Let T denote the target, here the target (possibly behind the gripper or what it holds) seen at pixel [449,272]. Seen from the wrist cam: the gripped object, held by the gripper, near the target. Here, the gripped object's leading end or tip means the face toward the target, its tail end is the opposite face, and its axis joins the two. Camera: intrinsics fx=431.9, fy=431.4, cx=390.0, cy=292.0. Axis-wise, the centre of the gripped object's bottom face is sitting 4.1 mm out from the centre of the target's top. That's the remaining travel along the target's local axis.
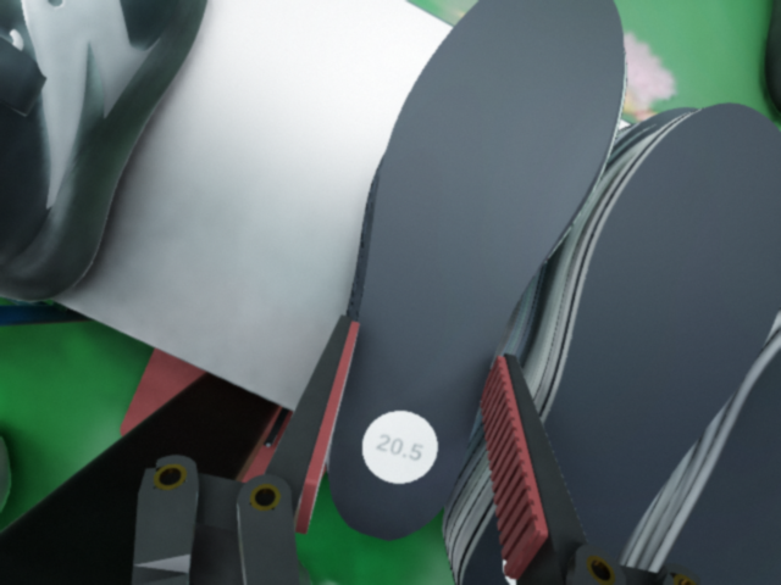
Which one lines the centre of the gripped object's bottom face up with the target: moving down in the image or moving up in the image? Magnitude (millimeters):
Down, 3 mm

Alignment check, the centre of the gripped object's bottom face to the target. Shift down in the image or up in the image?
Down

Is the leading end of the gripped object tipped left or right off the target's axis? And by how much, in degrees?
0°

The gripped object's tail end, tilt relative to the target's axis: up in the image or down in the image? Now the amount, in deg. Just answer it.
Up, 2°

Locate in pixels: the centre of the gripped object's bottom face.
(444,265)

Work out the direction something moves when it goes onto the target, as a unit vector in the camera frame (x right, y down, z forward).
[-0.01, -0.14, 0.99]

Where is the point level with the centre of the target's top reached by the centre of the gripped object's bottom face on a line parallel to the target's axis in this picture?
(443,264)

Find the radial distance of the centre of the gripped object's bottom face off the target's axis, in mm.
4 mm
